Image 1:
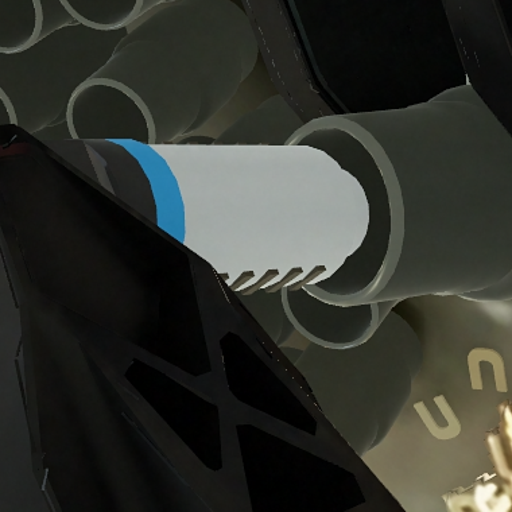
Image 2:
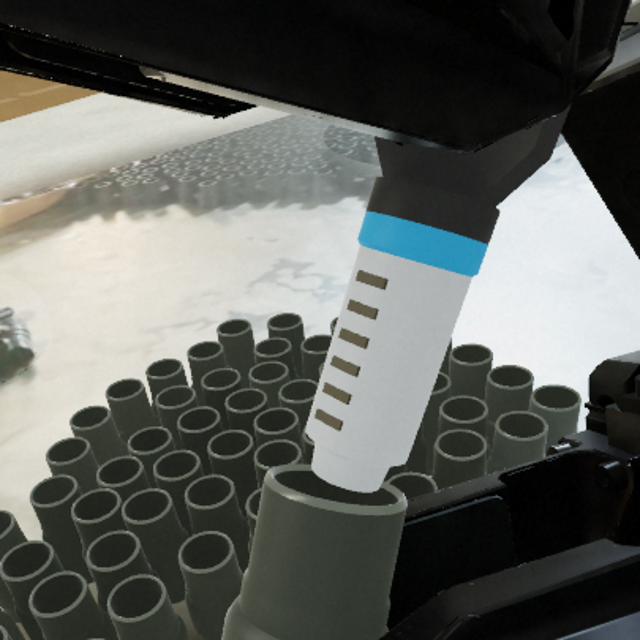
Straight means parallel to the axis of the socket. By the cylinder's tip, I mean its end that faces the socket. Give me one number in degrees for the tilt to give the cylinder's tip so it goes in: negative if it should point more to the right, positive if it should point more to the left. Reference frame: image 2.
-7°

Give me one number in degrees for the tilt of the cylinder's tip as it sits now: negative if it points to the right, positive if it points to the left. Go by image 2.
+7°

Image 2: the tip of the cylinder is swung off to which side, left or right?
left

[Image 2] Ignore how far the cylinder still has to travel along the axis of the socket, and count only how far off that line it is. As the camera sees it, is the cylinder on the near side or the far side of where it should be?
the near side

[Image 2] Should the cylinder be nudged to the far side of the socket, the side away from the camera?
Yes

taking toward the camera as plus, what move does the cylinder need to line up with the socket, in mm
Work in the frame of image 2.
-2.4 mm

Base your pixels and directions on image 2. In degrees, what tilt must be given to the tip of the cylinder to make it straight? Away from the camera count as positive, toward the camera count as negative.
-6°

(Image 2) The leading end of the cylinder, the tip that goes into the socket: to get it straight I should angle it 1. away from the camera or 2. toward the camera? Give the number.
2

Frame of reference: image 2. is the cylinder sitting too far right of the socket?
yes
